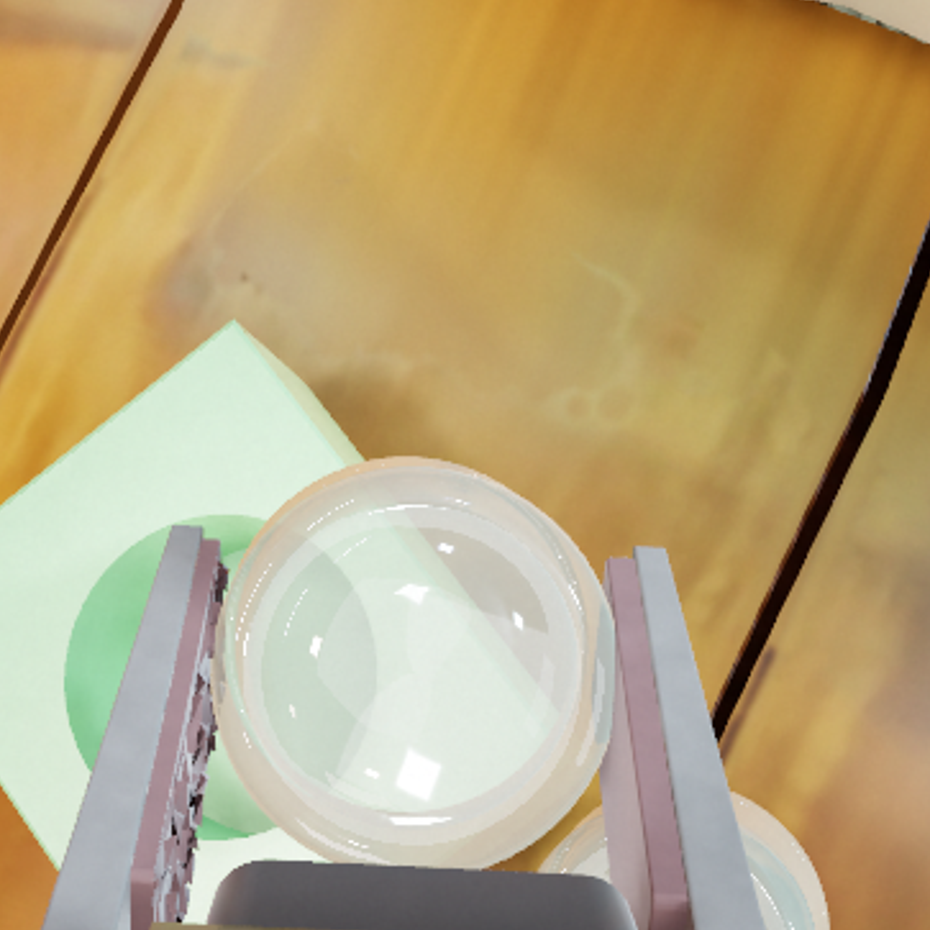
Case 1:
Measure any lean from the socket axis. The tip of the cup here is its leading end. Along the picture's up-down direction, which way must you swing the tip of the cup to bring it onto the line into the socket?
Downward
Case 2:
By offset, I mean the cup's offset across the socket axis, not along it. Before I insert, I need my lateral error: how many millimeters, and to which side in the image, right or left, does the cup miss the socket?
36.7 mm, right
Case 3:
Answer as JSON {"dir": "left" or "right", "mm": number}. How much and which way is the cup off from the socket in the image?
{"dir": "right", "mm": 36.7}
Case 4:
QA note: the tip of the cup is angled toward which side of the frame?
Left
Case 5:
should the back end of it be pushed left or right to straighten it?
left
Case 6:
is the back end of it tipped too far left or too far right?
right
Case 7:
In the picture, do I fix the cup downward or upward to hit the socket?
Fix it downward in the picture.
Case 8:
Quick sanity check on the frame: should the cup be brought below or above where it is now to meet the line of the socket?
Below
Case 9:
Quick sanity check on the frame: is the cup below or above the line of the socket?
Above
